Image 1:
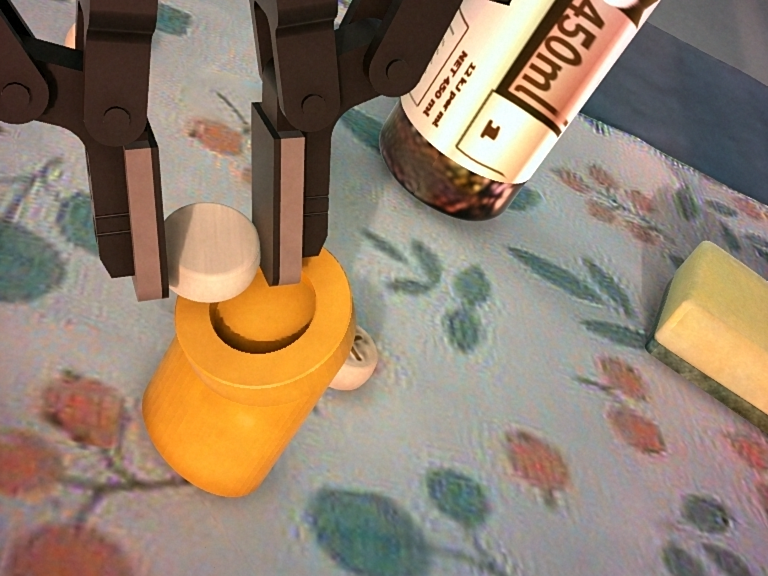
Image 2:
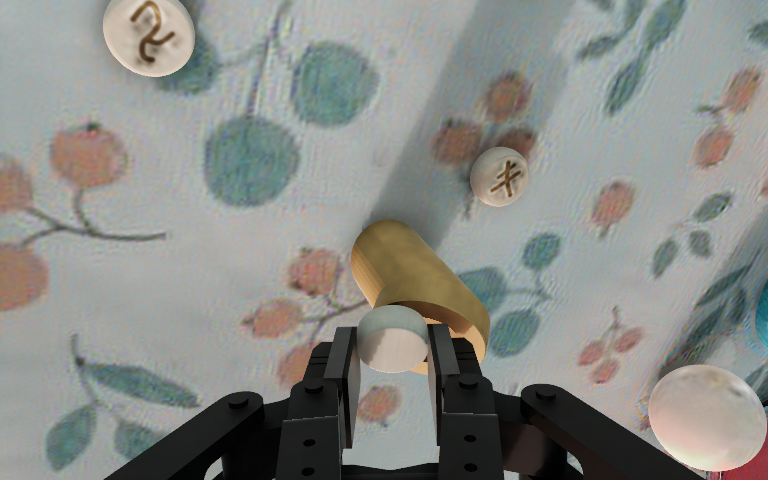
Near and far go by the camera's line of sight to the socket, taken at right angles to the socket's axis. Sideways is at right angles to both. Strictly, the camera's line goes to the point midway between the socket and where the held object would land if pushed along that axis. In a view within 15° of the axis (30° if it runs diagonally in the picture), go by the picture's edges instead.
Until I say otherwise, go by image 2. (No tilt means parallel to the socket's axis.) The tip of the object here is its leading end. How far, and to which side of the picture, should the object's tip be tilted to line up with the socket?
14.8° to the right

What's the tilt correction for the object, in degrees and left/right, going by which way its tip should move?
14.8° right

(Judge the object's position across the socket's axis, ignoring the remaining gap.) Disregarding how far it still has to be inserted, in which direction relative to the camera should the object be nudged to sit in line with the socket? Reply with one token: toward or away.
away

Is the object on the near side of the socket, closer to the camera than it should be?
Yes

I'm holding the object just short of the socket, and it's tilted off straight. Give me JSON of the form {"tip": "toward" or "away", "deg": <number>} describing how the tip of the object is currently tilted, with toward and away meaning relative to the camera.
{"tip": "away", "deg": 7.3}

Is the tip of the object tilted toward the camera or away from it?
away

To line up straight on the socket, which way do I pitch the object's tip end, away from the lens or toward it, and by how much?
Toward the lens, 7.3°

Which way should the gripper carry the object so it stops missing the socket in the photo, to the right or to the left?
It should carry it to the right.

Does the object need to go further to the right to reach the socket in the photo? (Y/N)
Y
